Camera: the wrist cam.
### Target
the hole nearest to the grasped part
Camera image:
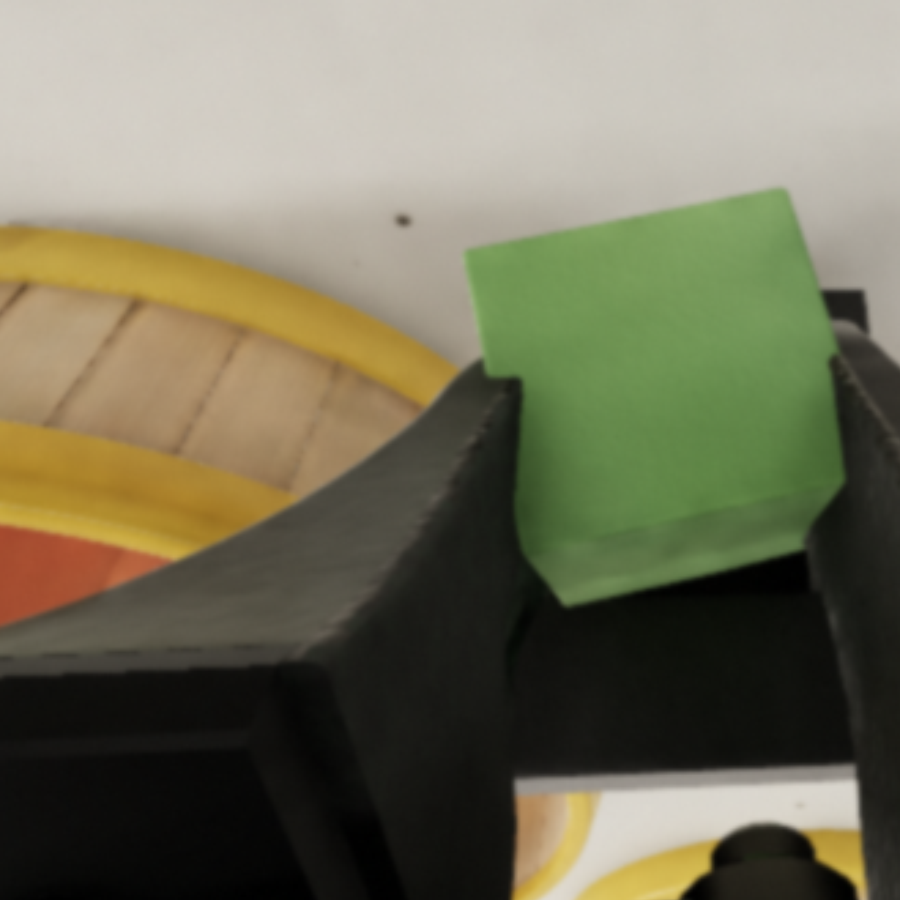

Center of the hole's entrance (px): [678, 464]
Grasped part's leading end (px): [665, 457]
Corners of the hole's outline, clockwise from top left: [542, 348], [805, 344], [828, 591], [533, 601]
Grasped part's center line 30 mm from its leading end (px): [658, 371]
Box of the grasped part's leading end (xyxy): [513, 317, 825, 612]
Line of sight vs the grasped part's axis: 17.4°
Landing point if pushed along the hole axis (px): [665, 462]
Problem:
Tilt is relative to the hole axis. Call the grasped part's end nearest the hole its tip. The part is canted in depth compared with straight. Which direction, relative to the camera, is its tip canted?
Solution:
Away from the camera
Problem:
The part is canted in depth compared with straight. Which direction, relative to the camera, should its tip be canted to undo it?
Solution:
Toward the camera
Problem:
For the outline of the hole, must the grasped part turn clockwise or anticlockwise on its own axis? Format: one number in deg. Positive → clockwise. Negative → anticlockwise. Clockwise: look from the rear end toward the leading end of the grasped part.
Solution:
12.5
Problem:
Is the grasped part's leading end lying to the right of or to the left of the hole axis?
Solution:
Left
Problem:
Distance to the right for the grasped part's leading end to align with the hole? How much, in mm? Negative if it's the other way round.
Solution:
1.8
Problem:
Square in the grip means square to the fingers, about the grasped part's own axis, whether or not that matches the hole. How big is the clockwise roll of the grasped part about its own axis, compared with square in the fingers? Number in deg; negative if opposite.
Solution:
-12.7
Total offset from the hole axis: 1.9 mm
